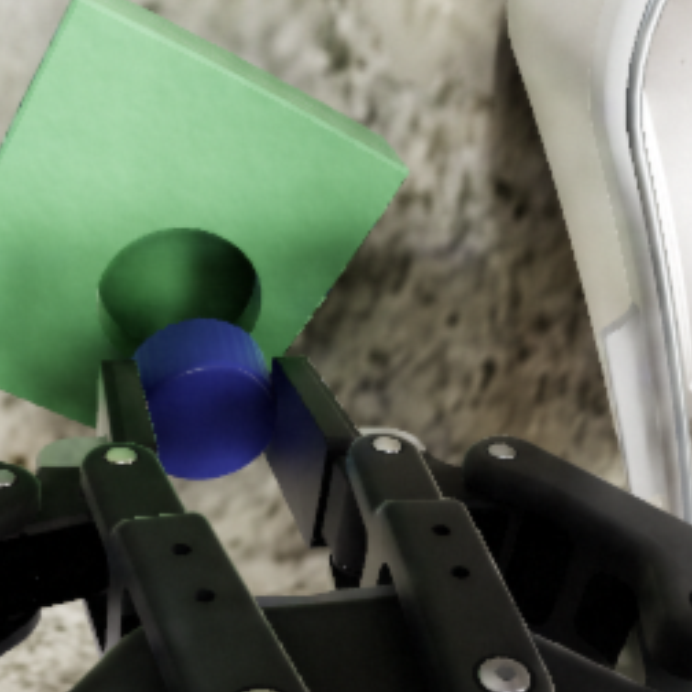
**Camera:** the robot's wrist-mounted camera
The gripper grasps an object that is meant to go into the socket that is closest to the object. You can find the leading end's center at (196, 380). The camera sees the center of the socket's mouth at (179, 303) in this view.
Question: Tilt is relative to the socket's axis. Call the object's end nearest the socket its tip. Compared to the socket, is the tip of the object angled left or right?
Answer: Left.
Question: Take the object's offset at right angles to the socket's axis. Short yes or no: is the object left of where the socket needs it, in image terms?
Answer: No
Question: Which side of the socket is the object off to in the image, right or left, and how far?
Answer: Right, 2 mm
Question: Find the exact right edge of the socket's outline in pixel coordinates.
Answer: (261, 293)
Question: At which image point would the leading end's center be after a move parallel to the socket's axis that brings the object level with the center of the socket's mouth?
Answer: (195, 371)
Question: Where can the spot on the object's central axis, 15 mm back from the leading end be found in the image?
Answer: (206, 422)
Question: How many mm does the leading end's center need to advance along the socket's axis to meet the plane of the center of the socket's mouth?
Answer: 3 mm
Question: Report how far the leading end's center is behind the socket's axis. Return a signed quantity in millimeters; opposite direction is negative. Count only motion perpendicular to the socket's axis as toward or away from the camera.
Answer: 18
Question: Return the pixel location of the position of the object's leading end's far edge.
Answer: (201, 436)
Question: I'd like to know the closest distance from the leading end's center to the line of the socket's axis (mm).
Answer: 18 mm
